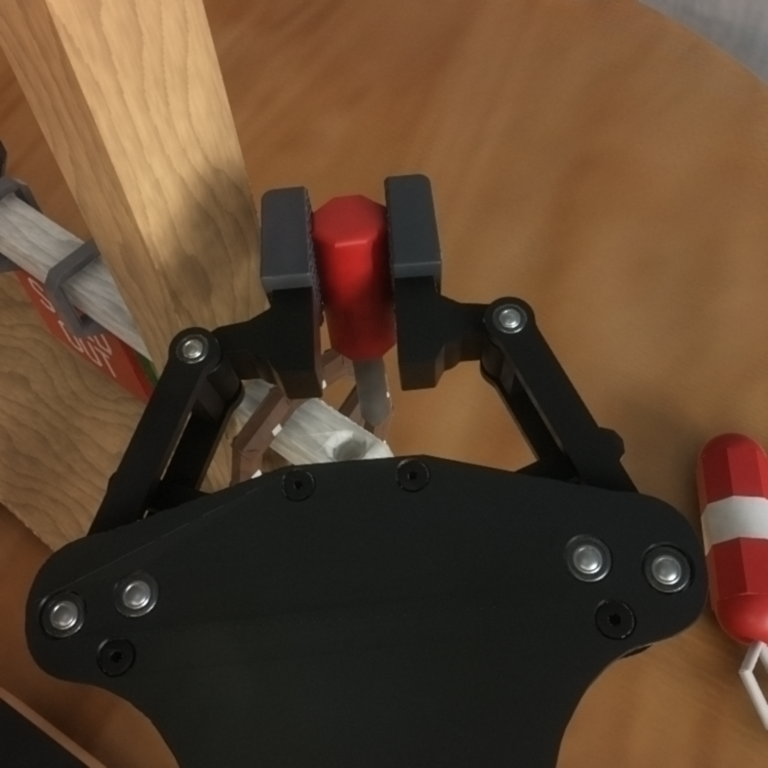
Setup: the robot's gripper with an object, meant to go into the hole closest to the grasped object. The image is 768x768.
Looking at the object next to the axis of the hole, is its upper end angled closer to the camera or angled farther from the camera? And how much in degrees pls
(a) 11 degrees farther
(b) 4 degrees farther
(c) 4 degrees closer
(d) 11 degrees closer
b
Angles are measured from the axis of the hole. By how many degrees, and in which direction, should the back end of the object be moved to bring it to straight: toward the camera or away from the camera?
4°, toward the camera
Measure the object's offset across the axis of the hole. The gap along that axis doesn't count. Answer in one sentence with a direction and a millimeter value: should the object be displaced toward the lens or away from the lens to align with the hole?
It should be displaced 4.5 mm away from the lens.
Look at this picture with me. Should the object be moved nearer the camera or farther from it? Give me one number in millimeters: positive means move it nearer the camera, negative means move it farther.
-4.5 mm
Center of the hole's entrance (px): (346, 447)
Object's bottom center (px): (376, 422)
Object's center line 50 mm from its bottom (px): (352, 244)
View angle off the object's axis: 38 degrees
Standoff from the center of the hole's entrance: 15.0 mm
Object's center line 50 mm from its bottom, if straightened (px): (352, 259)
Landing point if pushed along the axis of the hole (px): (381, 457)
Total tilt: 4 degrees
